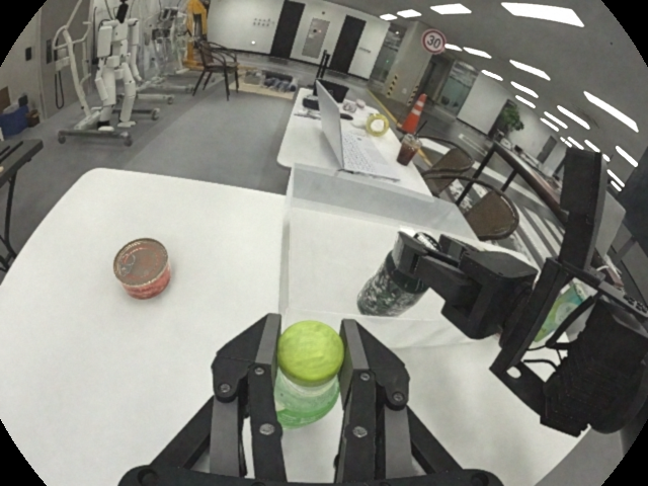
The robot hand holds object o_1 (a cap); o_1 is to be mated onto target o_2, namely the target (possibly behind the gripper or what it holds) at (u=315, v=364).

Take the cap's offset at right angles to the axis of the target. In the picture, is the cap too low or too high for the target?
It's too low in the picture.
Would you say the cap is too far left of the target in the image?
Yes
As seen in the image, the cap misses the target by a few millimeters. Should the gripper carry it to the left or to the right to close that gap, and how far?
To the right, 7 mm
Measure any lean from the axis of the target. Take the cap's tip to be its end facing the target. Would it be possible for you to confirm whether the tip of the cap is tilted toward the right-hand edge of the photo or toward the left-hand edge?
It is tilted toward the right-hand edge.
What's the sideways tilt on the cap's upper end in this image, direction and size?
Left, 10°
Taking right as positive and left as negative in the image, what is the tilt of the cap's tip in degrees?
10°
